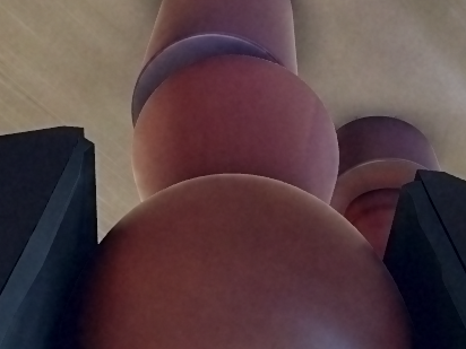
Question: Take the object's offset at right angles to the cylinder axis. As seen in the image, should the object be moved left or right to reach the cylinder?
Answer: Left
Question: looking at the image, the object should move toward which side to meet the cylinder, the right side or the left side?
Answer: the left side
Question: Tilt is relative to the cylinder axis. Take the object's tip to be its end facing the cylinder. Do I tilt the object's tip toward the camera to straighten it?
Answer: Yes.
